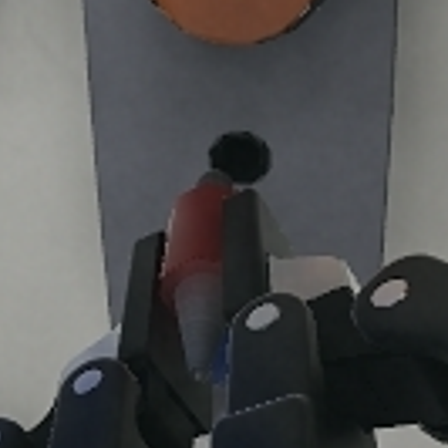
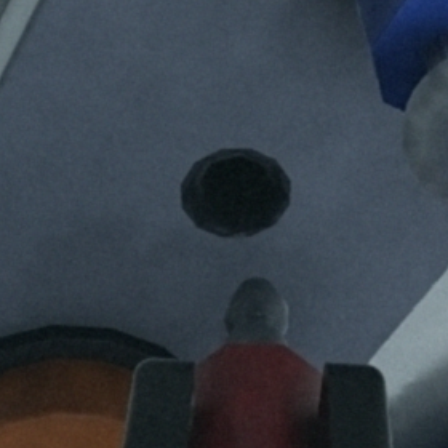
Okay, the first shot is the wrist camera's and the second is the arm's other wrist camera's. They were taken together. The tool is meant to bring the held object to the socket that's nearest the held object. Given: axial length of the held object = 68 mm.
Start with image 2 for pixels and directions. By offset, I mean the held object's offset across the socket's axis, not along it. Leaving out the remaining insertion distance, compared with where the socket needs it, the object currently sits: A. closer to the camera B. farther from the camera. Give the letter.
B

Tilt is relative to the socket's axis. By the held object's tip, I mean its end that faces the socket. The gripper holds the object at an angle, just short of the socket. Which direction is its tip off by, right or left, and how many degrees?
Right, 4 degrees

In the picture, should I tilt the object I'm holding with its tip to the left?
Yes

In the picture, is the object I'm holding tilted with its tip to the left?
No

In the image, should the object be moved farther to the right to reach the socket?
No
